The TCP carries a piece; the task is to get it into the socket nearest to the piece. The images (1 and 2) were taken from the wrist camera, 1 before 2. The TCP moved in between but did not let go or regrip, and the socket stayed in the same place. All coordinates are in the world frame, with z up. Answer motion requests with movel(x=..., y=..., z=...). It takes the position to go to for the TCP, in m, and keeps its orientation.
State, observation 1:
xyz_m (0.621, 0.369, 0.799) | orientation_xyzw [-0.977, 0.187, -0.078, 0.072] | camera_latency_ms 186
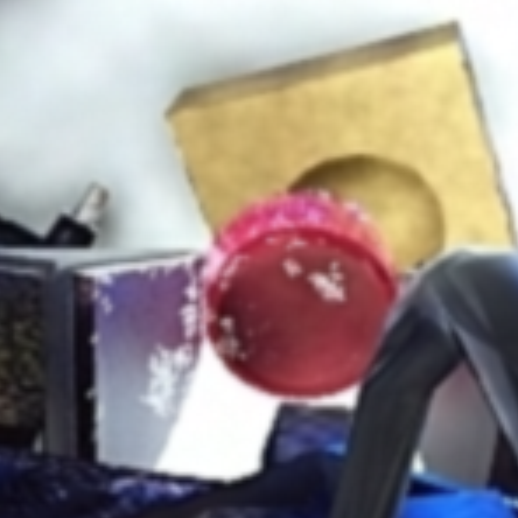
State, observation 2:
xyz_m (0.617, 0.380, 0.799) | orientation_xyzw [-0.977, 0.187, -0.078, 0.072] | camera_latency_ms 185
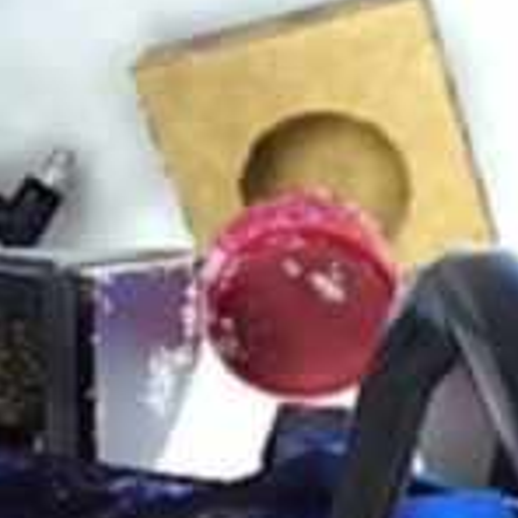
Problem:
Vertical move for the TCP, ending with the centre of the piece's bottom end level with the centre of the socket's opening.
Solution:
movel(x=0.617, y=0.380, z=0.767)
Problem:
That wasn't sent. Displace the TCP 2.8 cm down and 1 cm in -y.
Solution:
movel(x=0.617, y=0.370, z=0.771)
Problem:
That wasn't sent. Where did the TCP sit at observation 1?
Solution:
(0.621, 0.369, 0.799)
